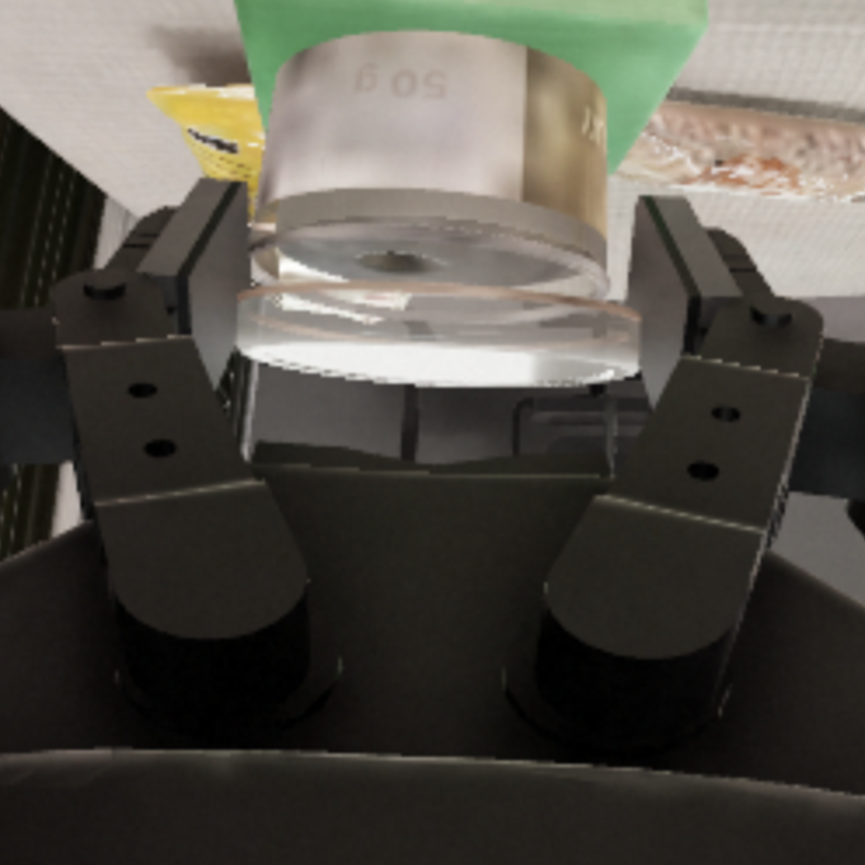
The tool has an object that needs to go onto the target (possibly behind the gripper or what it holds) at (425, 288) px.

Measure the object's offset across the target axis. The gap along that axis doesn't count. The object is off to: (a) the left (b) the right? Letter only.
b
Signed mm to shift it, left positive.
2.7 mm
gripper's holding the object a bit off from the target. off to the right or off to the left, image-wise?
to the right
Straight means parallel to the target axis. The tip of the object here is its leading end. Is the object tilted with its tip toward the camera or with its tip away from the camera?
It's tilted 3° with its tip toward the camera.
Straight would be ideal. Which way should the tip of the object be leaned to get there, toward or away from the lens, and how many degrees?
Away from the lens, 3°
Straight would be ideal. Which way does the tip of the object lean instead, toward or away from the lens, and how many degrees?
Toward the lens, 3°
